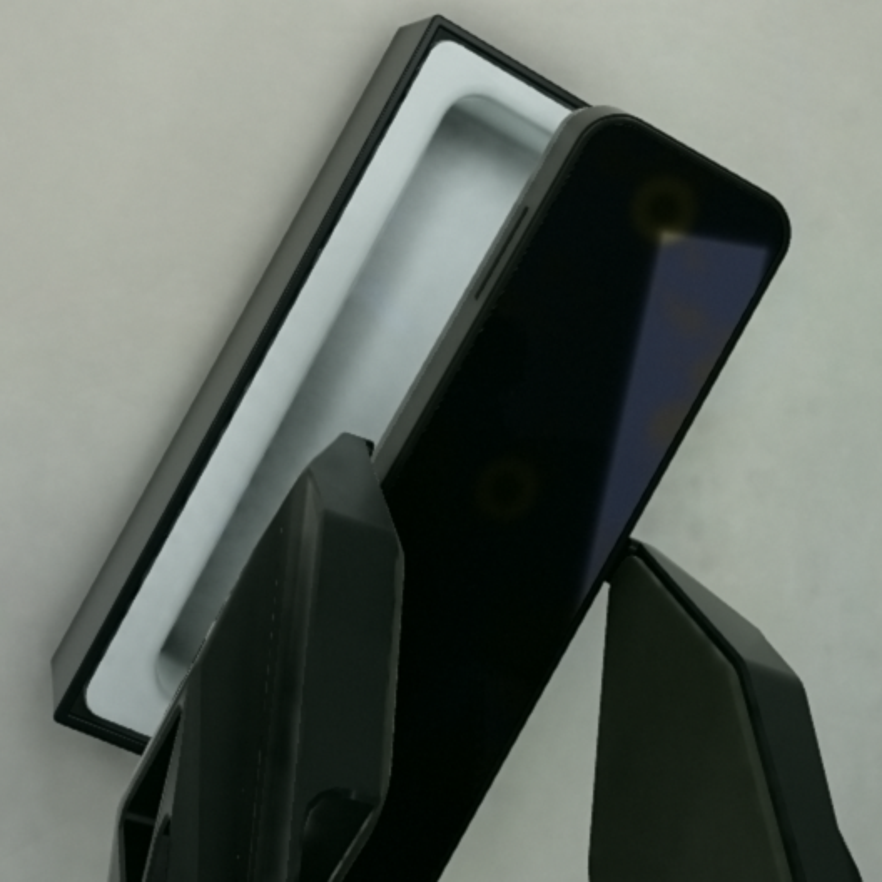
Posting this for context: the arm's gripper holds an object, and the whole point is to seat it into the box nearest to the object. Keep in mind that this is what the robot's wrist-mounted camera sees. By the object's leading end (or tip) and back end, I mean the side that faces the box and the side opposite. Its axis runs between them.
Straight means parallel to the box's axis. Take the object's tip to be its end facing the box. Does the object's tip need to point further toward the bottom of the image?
Yes

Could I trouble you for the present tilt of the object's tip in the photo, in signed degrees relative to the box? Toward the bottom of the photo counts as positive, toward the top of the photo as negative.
-9°

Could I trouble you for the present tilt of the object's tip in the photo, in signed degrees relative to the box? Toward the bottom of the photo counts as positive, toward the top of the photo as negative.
-9°

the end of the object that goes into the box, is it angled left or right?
right

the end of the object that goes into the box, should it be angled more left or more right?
left
